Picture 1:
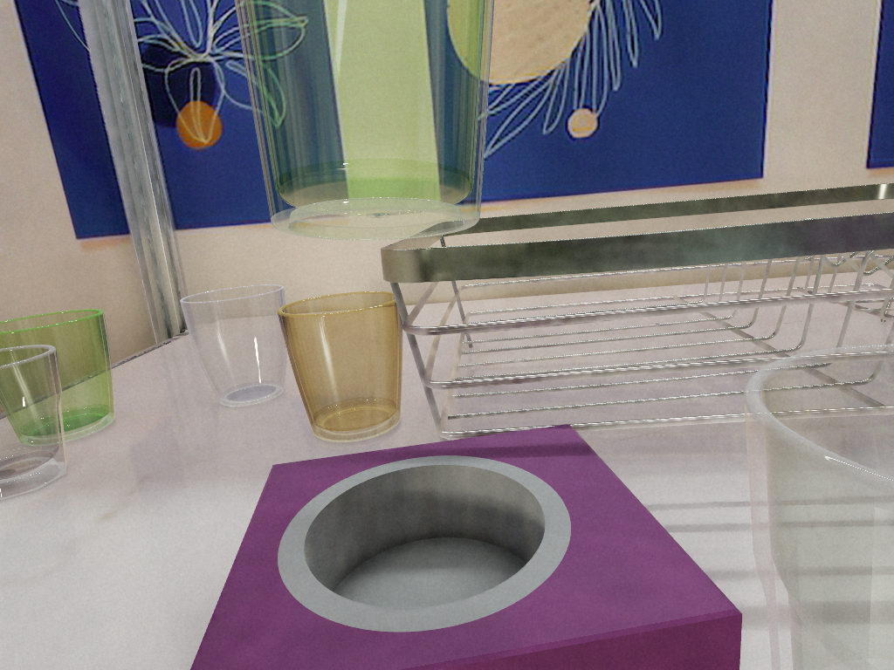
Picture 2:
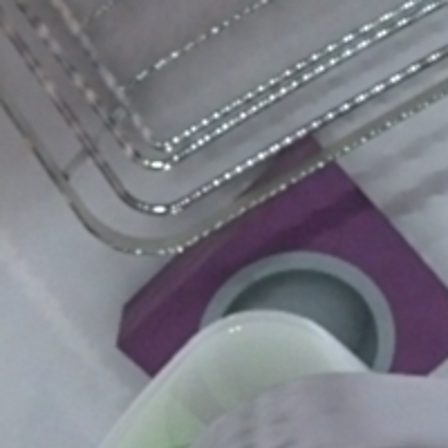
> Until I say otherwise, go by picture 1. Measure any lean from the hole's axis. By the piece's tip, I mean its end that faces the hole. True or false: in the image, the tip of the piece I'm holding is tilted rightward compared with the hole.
False

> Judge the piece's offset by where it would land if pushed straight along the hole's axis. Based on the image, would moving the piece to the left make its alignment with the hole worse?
Yes

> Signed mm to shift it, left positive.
-4 mm

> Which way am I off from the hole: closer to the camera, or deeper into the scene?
Deeper into the scene.

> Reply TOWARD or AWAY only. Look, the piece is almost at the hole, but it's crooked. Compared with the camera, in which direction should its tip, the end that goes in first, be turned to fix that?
AWAY

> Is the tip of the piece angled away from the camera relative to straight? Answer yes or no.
no
